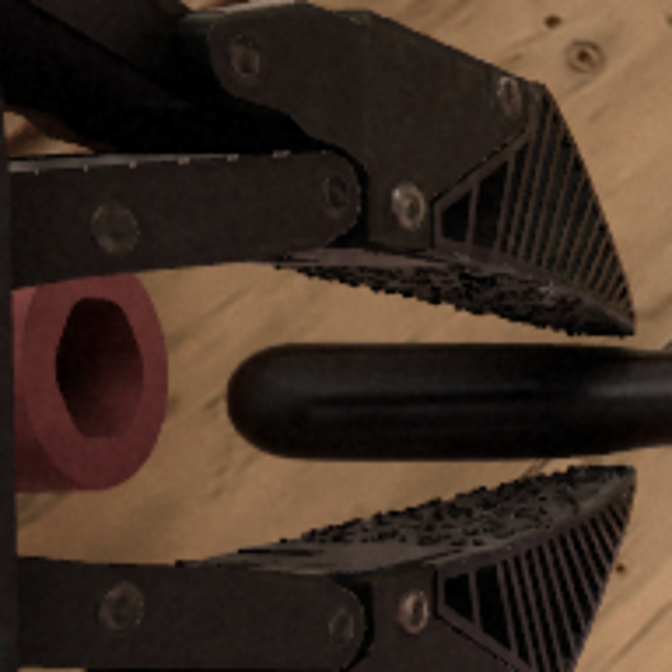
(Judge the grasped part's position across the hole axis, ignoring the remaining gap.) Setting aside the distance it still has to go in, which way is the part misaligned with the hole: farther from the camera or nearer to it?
Farther

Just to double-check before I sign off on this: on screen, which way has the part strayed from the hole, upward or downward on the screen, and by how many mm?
Downward, 5 mm

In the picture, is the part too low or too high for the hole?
It's too low in the picture.

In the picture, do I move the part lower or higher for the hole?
Move it higher in the picture.
